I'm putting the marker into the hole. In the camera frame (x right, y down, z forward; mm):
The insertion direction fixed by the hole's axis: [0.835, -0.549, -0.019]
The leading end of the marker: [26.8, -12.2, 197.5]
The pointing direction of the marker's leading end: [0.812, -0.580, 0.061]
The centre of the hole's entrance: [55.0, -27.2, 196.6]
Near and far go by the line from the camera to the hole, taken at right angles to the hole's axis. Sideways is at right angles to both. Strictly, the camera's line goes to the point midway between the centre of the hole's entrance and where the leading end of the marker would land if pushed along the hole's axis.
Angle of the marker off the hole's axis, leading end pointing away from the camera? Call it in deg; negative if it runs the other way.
5
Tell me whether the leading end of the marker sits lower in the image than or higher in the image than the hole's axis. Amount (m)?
higher, 0.003 m
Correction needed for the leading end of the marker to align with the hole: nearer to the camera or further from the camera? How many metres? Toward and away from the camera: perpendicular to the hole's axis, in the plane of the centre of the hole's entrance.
0.000 m
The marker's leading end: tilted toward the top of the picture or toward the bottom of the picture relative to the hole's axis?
up
